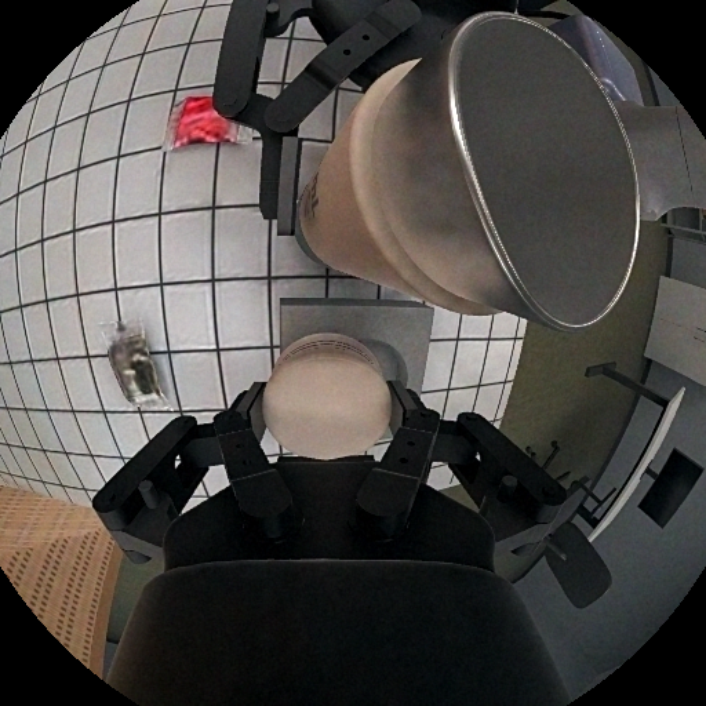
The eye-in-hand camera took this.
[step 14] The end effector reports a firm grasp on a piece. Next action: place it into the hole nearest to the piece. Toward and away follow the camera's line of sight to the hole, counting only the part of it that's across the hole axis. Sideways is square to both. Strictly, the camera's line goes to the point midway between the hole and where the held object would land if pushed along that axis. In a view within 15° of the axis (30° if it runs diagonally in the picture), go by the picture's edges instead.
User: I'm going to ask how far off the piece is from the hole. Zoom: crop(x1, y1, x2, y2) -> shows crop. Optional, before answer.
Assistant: crop(180, 180, 450, 450)
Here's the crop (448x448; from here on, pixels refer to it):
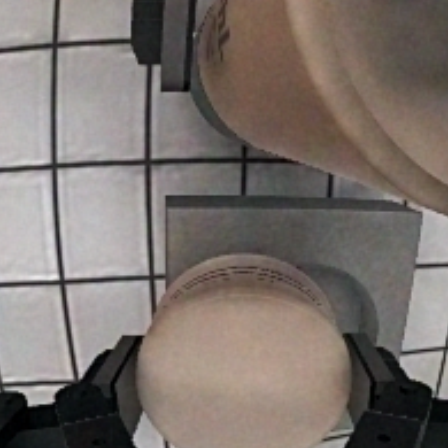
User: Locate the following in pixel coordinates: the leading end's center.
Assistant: (244,342)
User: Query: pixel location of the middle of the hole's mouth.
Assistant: (304,342)
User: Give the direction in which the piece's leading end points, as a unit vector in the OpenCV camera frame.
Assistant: [-0.08, -0.36, 0.93]
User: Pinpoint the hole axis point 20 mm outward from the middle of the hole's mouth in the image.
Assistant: (320,366)
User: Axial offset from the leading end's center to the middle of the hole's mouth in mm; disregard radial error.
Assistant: 18.0 mm
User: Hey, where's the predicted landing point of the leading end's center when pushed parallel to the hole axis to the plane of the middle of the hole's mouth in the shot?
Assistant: (234,321)
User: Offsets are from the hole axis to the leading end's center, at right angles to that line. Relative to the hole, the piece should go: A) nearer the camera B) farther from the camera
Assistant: B
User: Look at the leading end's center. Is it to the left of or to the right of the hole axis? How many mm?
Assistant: left, 19.6 mm
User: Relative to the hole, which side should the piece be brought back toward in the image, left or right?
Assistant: Right
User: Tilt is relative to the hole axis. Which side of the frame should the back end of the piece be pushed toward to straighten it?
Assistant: Right
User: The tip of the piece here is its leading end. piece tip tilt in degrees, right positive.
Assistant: 10
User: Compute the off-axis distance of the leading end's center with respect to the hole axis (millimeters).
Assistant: 30.7 mm
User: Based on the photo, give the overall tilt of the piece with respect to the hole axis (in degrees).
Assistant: 11°
